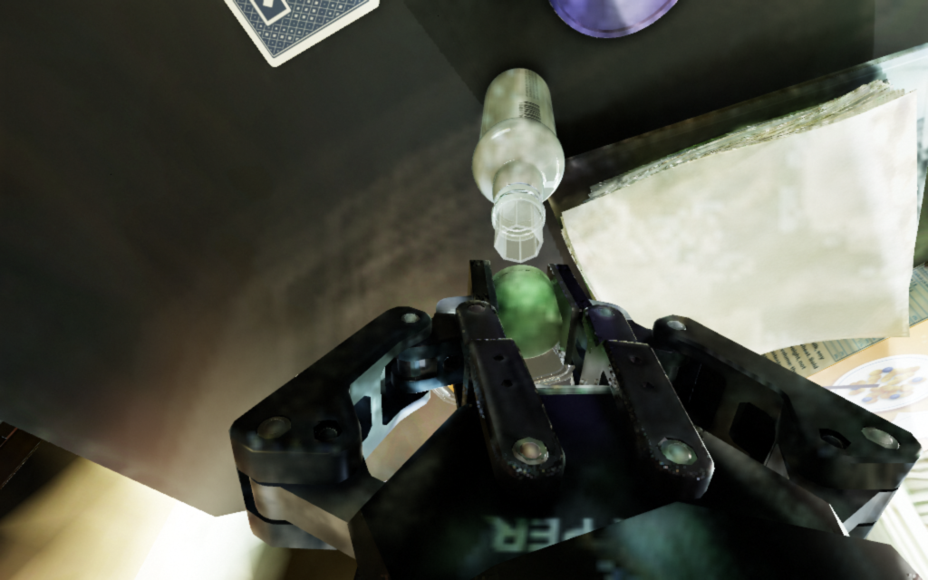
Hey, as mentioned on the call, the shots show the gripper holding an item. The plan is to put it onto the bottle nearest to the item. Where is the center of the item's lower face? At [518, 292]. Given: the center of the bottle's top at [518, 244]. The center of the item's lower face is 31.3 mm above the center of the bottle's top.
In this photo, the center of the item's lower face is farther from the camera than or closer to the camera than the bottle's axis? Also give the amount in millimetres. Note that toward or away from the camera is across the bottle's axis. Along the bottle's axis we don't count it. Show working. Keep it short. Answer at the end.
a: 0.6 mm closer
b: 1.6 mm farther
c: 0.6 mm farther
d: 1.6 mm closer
Leading end at [518, 292], bottle at [518, 244]
Gap along the axis ≈ 31.3 mm
Pushed straight on, it lands at [518, 241]
Its miss has a component of 3.0 px closer to the camera
Scale that way ≈ 1.89 px/mm
Offset = 3.0 / 1.89 = 1.6 mm
So: d

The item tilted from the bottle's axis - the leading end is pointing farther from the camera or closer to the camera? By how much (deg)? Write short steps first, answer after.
Leading end at [518, 292]
20 mm back along its center line: [525, 328]
If it were straight, that would be at [518, 332]
The difference has a component of 4.2 px closer to the camera
At about 1.97 px/mm, that's 4.2 / 1.97 = 2.1 mm
Its rear end leans asin(2.1 / 20) = 6° that way, so its leading end points farther from the camera
So: farther, 6 degrees

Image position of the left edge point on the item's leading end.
[485, 294]

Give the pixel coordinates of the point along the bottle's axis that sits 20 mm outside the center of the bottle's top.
[518, 275]

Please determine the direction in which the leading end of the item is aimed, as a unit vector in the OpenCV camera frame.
[-0.02, -0.60, 0.80]

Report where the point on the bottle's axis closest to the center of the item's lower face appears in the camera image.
[518, 295]
